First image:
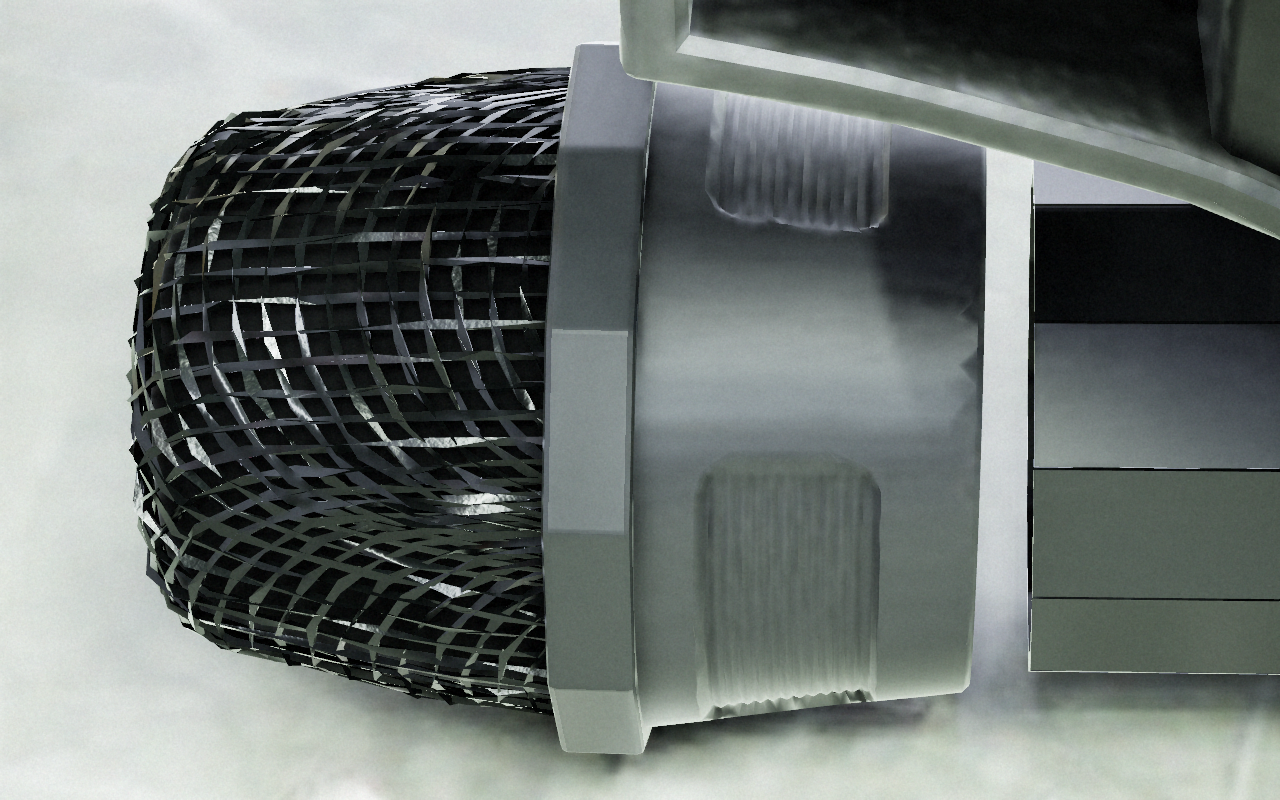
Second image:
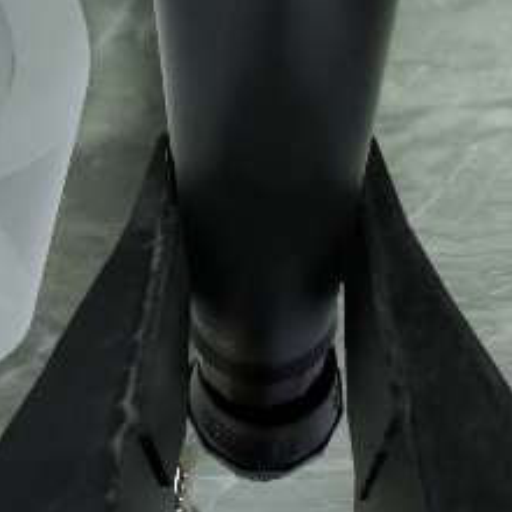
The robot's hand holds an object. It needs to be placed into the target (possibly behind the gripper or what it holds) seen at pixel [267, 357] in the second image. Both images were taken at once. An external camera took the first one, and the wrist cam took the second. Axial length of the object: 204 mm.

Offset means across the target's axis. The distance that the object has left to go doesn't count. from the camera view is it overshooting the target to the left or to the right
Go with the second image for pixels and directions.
to the left
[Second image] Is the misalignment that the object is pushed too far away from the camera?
Yes
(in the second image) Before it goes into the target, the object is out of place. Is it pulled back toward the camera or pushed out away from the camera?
Pushed out
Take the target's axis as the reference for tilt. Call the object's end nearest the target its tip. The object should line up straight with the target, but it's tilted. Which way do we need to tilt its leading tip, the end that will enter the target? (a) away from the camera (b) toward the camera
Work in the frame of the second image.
b
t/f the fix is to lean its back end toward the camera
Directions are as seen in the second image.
false
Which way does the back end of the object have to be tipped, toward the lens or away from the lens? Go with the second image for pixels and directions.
Away from the lens
